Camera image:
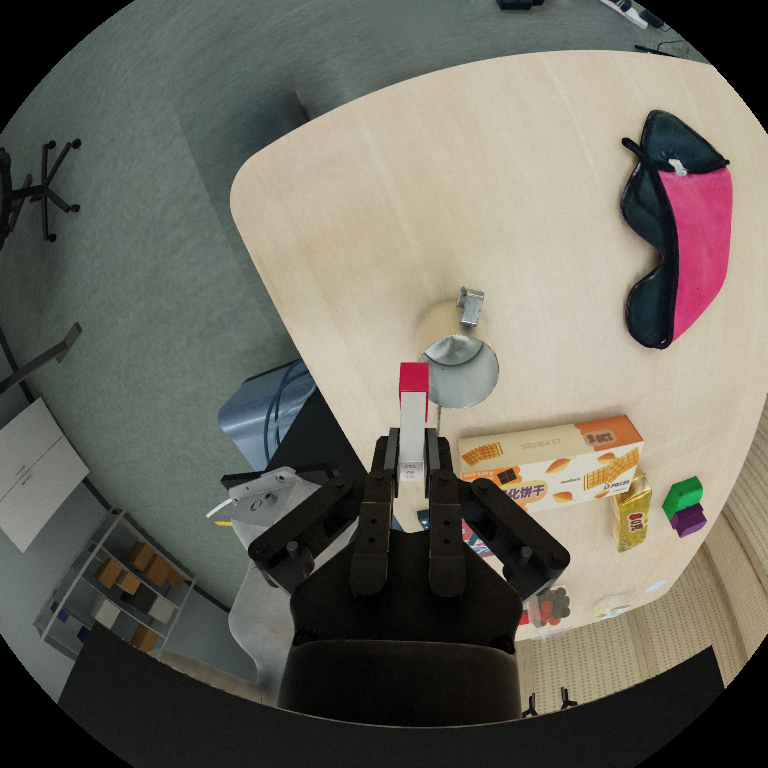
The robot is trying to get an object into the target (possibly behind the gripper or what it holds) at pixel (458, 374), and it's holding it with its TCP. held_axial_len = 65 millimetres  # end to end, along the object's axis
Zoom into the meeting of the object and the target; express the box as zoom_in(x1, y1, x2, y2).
zoom_in(300, 280, 540, 520)
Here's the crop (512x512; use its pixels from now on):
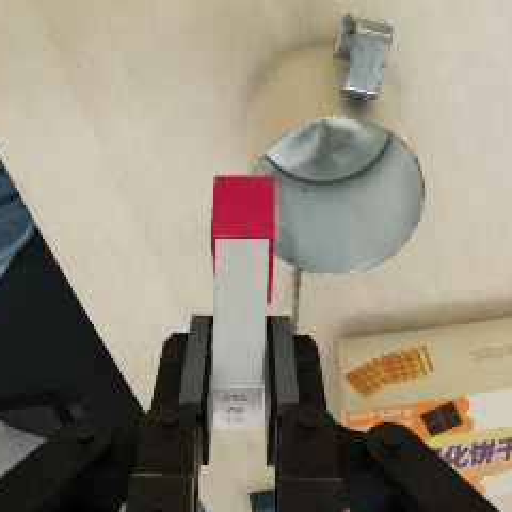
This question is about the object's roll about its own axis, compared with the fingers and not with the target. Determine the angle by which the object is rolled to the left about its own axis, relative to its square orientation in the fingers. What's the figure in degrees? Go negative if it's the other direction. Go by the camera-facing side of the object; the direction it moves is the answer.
+0.9
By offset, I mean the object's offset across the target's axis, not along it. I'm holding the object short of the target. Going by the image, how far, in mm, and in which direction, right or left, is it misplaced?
30.5 mm, left
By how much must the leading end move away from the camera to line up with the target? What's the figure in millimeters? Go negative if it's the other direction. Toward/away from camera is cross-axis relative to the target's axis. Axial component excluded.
+8.0
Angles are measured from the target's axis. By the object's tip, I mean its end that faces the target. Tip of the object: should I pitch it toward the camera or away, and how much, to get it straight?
Away, 24.5°
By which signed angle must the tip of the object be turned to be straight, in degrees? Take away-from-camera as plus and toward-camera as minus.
+24.5°
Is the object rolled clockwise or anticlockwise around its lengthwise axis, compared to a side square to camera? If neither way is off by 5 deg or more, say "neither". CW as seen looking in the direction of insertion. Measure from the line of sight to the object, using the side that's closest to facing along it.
neither
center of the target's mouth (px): [337, 201]
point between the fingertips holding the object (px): [240, 357]
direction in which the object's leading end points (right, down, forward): [0.08, -0.81, 0.58]
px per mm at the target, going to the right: 2.9
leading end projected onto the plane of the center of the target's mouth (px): [247, 183]
